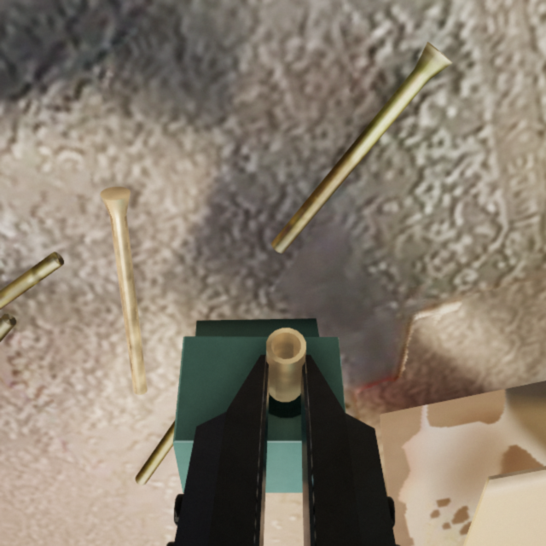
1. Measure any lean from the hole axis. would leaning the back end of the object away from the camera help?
yes

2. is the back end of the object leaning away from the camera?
no
